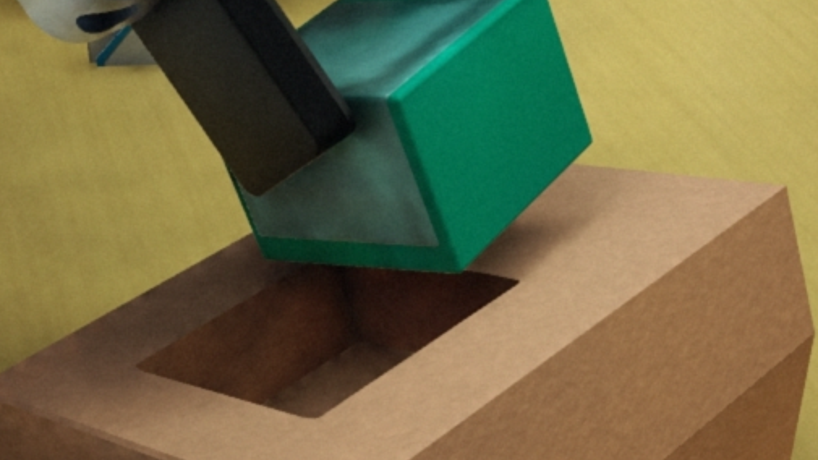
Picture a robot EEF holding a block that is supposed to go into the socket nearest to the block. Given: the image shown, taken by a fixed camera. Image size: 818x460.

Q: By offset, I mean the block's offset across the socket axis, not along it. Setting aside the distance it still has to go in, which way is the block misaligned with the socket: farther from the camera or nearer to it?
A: Farther
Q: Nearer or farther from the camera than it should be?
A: farther
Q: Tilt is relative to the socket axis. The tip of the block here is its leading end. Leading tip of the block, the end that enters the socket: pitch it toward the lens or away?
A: Toward the lens
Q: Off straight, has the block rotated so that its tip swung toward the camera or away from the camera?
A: Away from the camera
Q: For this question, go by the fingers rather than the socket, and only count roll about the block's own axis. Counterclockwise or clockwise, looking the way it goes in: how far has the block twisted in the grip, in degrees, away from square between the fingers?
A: counterclockwise, 8 degrees
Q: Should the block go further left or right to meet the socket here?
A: left
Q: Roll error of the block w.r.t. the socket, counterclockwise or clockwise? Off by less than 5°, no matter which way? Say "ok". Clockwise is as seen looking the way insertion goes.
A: counterclockwise
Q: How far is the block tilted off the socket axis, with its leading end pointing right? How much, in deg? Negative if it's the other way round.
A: 5
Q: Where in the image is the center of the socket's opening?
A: (325, 324)
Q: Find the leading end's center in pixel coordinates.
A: (429, 202)
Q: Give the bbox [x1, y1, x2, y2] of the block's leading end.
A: [262, 140, 596, 277]
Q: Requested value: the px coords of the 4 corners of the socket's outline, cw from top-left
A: (130, 367), (334, 247), (523, 280), (313, 421)
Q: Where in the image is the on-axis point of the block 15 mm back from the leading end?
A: (393, 105)
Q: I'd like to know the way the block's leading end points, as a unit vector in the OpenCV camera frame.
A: [0.31, 0.87, 0.38]
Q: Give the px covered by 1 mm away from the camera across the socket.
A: 3.1
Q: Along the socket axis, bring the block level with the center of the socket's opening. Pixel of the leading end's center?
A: (443, 255)
